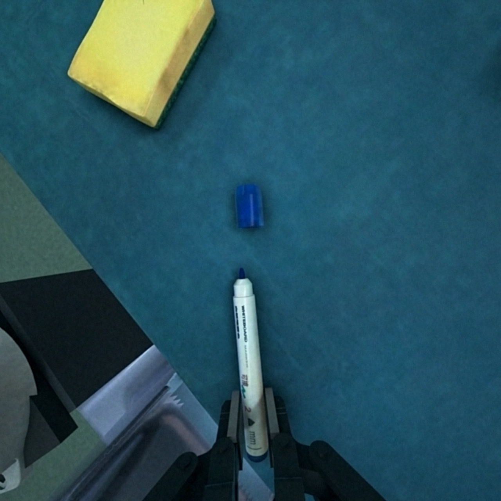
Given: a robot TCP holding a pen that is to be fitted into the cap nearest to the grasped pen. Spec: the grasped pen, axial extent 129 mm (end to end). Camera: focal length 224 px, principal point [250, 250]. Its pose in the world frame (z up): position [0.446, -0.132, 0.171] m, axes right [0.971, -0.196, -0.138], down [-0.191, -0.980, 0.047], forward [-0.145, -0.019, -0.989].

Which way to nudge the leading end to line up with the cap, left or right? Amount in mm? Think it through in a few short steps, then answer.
Leading end at [241, 267], cap at [250, 227]
Gap along the axis ≈ 28.8 mm
Pushed straight in, it lands at [238, 228]
Its miss has a component of 12.5 px left
Scale that way ≈ 1.38 px/mm
Offset = 12.5 / 1.38 = 9.1 mm
Answer: right, 9.1 mm
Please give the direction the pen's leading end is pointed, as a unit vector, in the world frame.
[0.09, 0.99, -0.10]
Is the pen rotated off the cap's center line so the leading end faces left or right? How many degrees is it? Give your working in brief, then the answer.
Leading end at [241, 267]
50 mm back along its center line: [247, 337]
If it were straight, that would be at [246, 334]
The difference has a component of 0.9 px right
At about 1.38 px/mm, that's 0.9 / 1.38 = 0.7 mm
Its back end leans asin(0.7 / 50) = 1° that way, so its leading end points left
Answer: left, 1°
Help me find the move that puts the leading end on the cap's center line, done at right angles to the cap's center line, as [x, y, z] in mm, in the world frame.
[8.8, -1.1, -1.8]
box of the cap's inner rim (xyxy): [241, 226, 260, 228]
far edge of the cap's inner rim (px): [250, 227]
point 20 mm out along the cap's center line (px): [252, 254]
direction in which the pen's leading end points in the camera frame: [-0.09, -0.99, 0.06]
